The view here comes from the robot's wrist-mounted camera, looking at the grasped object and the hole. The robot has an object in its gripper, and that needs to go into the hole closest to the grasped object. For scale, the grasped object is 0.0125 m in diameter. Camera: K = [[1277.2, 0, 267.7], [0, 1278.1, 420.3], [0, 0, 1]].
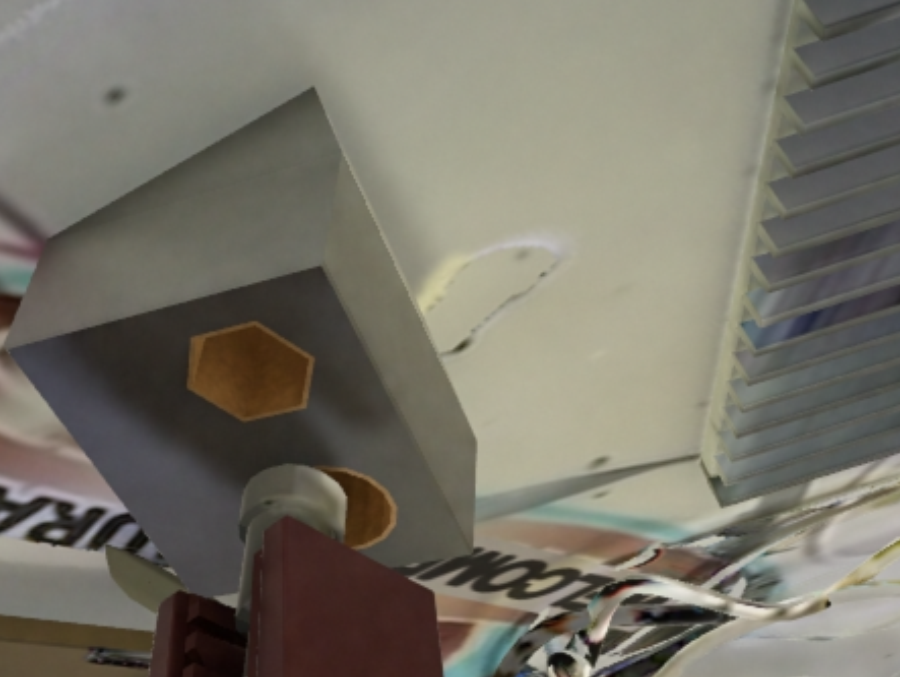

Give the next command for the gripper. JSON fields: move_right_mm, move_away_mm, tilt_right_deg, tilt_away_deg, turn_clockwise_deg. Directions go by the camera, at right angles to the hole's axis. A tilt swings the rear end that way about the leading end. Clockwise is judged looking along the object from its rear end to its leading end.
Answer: {"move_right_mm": 4.8, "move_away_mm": 5.5, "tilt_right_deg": -2, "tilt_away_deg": 1, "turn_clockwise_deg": 0}
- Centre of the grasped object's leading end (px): (295, 493)
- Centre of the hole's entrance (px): (332, 510)
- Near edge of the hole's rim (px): (338, 470)
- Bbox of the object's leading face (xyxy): [244, 458, 346, 527]
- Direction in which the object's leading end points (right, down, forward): [0.10, -0.71, 0.70]
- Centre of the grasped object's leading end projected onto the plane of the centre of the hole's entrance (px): (298, 476)
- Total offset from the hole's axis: 0.0072 m
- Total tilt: 2°
